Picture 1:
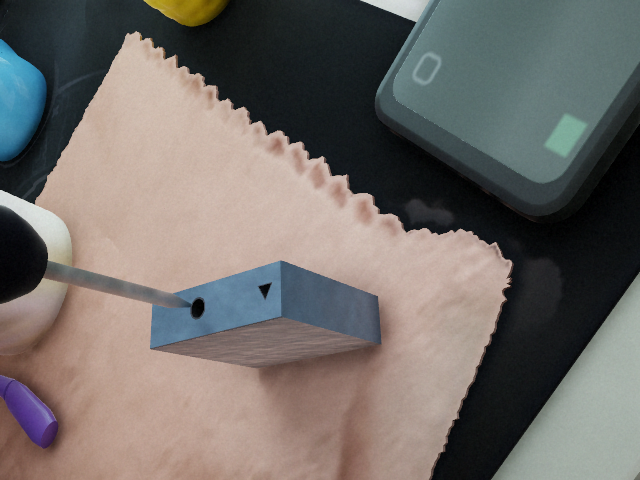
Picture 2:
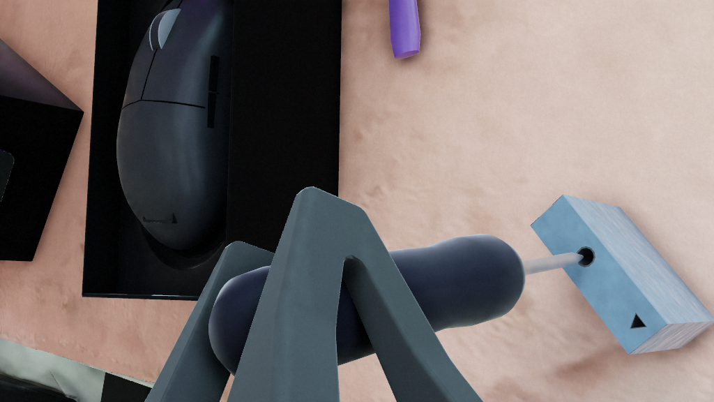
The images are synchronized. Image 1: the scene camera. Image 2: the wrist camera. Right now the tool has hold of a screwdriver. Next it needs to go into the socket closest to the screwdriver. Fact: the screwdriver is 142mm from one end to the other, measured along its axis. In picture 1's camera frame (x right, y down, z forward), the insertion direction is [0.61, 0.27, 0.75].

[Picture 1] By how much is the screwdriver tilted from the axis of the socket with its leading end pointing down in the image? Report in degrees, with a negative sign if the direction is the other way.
-1
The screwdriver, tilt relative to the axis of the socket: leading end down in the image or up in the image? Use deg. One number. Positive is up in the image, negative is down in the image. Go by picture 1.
1
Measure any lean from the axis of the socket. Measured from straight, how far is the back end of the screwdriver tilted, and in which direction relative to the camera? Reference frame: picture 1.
8°, toward the camera
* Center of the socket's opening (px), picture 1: [197, 308]
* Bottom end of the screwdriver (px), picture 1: [189, 305]
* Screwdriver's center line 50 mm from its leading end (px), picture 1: [32, 269]
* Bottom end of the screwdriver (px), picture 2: [581, 256]
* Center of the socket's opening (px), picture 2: [585, 256]
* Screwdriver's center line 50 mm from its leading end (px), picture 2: [502, 274]
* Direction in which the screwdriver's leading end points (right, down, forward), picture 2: [0.63, -0.03, 0.78]
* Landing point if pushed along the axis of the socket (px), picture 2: [586, 257]
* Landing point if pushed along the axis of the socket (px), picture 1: [198, 307]
